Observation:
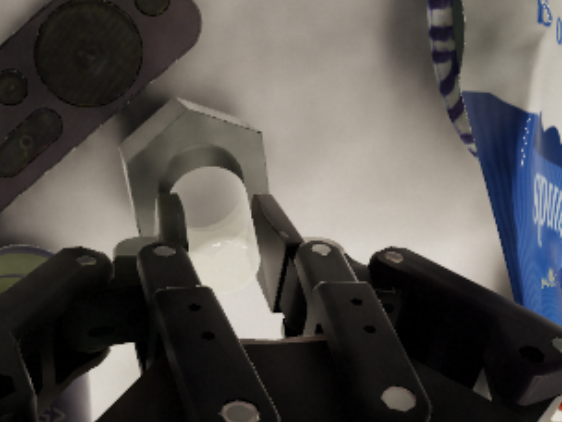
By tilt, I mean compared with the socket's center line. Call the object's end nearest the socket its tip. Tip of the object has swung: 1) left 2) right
2

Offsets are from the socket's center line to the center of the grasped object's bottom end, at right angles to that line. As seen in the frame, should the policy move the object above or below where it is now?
Above

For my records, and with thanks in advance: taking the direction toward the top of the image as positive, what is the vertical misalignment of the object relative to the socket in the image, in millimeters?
-2.9 mm

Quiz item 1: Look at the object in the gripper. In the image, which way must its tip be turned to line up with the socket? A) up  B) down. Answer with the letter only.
B
